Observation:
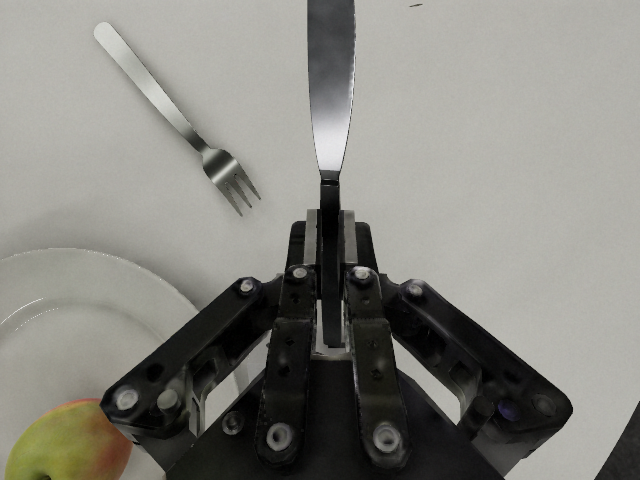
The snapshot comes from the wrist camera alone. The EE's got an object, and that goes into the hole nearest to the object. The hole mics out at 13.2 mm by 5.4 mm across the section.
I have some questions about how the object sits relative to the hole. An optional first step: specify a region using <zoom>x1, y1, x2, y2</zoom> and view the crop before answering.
<zoom>270, 270, 370, 370</zoom>
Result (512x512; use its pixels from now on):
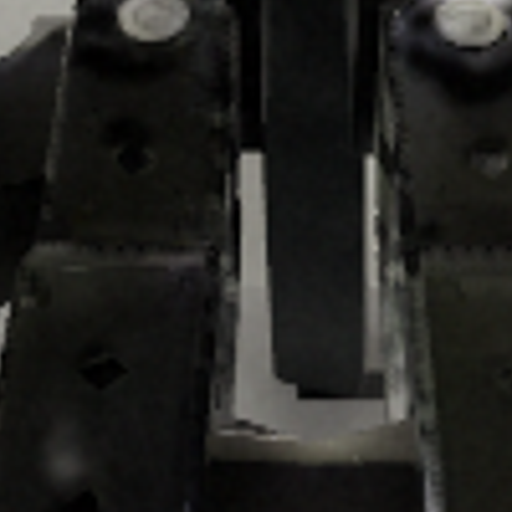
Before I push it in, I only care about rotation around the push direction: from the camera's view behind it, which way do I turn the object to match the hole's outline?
Counterclockwise
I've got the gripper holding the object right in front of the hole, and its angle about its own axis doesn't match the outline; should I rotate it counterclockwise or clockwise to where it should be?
Rotate it 12° counterclockwise.
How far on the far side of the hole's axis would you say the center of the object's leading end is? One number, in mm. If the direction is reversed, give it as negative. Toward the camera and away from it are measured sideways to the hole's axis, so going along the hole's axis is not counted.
0.5
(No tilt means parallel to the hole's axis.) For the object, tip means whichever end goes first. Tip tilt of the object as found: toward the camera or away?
As found, the tip is tilted 10° away from the camera.
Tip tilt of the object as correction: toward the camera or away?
As correction, the tip should be tilted 10° toward the camera.
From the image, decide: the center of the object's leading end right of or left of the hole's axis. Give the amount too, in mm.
3.8 mm left
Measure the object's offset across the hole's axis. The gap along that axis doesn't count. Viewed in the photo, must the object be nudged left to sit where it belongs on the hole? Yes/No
No
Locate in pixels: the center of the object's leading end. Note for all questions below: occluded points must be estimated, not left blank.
(319, 379)
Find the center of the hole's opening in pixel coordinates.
(351, 385)
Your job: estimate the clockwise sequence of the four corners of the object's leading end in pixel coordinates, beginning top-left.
(278, 361), (367, 376), (362, 397), (272, 382)
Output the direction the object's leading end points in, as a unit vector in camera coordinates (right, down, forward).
[0.03, 0.82, 0.57]
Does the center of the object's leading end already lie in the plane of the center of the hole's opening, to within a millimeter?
Yes
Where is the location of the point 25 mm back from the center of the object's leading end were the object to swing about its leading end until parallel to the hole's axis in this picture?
(318, 208)
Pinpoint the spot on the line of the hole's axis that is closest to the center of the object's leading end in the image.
(351, 382)
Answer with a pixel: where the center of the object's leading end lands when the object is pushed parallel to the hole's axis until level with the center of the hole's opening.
(319, 382)
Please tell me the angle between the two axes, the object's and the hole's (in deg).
10
